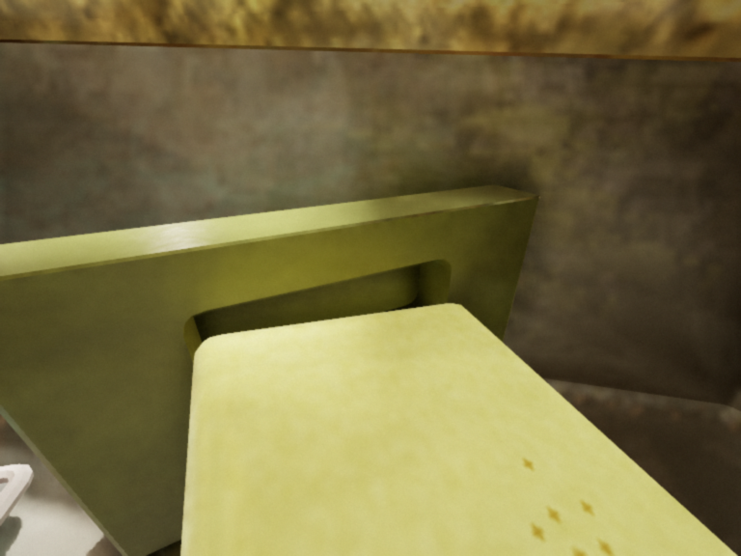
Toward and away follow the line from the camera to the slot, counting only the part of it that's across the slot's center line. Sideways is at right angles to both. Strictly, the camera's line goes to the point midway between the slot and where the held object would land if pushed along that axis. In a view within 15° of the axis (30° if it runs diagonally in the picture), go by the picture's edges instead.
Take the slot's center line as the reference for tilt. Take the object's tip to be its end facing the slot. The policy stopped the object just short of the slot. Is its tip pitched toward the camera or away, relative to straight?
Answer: Its tip is pitched toward the camera.
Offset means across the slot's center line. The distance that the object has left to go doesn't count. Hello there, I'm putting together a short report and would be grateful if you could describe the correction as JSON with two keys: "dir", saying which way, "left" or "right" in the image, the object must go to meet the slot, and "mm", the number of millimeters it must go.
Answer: {"dir": "right", "mm": 1.7}
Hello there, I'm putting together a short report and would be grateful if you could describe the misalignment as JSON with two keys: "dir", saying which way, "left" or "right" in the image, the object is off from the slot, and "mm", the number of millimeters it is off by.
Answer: {"dir": "left", "mm": 1.7}
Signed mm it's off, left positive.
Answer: 1.7 mm
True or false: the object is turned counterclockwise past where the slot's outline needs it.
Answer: False
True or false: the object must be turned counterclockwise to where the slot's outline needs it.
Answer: True
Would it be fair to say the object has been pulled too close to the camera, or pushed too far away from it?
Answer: pushed
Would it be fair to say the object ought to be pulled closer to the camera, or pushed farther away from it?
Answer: pulled
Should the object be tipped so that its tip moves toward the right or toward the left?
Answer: Its tip should move toward the left.
